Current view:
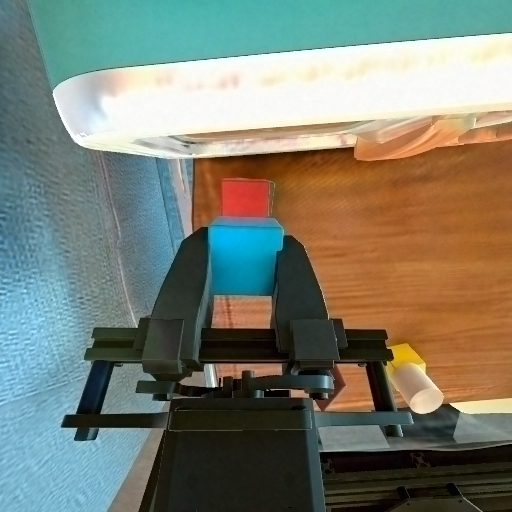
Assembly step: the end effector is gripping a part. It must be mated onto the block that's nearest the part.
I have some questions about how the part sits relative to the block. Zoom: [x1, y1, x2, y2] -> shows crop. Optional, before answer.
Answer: [170, 140, 340, 310]
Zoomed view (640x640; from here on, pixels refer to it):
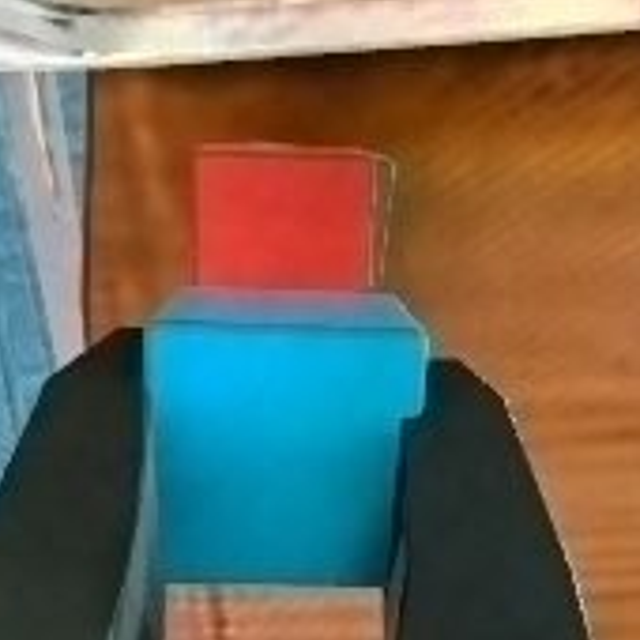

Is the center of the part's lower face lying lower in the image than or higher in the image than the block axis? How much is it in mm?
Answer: lower, 0.2 mm

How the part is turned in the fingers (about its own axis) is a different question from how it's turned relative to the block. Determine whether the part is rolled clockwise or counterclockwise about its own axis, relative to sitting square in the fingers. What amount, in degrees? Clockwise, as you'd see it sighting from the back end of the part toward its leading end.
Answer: clockwise, 1°

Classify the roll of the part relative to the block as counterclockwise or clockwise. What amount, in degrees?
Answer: clockwise, 1°
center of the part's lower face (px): (283, 397)
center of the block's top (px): (281, 338)
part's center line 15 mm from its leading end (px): (283, 428)
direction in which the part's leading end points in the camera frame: [-0.04, -0.28, 0.96]
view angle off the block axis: 13°

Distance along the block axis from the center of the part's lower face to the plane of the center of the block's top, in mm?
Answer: Unclear from nearly end-on: about 24 to 40 mm. A look from the side would help.
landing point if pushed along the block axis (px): (284, 340)
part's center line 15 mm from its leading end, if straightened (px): (283, 434)
